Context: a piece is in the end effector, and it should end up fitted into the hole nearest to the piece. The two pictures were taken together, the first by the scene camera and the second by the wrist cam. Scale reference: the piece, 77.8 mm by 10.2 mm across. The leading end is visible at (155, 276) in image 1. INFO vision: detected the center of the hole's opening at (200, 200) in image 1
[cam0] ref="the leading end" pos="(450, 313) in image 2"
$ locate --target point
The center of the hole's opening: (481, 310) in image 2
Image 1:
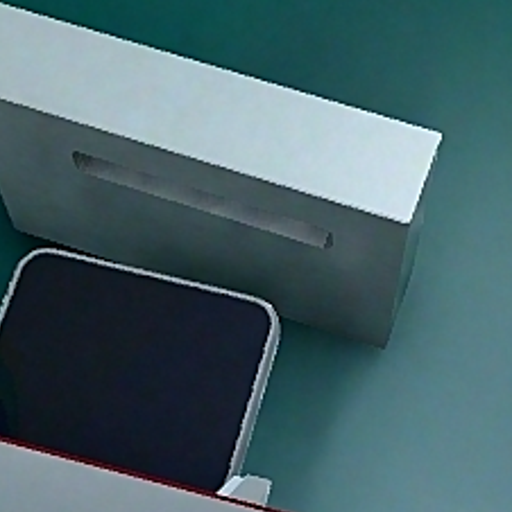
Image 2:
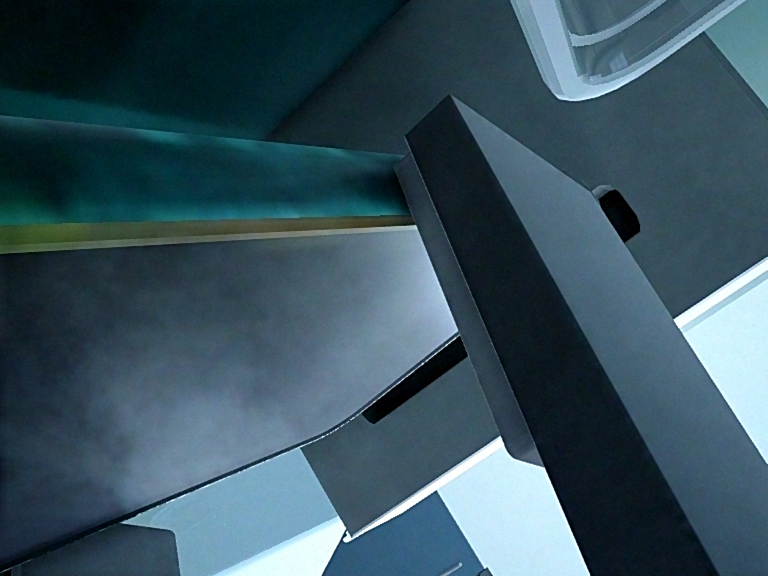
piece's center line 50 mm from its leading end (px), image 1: (101, 435)
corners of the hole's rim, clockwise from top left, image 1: (70, 149), (333, 231), (331, 251), (76, 170)
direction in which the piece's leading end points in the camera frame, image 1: [0.28, -0.88, 0.38]
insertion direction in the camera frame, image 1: [0.36, -0.88, 0.32]
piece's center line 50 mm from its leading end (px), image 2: (312, 348)
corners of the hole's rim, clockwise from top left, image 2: (342, 381), (608, 178), (645, 227), (369, 427)
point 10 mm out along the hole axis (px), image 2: (465, 311)
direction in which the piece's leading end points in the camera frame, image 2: [0.48, -0.08, 0.87]
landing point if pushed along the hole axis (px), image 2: (497, 310)
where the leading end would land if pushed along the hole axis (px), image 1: (189, 193)

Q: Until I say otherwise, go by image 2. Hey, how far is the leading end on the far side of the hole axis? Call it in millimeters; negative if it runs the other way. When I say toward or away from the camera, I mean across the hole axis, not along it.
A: -3.9

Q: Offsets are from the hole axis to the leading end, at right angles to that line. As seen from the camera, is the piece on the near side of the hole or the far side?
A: near

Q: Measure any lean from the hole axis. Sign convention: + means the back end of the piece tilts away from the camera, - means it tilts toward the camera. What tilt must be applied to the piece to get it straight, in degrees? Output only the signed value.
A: -3

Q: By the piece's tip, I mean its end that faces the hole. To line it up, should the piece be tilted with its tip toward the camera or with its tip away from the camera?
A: Tilt it 3° with its tip away from the camera.

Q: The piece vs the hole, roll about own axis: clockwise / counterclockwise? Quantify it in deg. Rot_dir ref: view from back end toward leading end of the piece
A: counterclockwise, 1°

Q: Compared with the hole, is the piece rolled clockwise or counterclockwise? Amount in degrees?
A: counterclockwise, 1°

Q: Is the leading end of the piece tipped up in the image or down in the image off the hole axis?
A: up

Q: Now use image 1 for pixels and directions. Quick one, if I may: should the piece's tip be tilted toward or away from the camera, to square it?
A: Toward

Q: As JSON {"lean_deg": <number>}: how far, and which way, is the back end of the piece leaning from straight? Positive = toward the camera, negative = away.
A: {"lean_deg": 4}

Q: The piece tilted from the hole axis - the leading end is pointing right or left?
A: left

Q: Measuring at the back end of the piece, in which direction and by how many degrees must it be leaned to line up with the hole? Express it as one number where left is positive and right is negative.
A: +4°
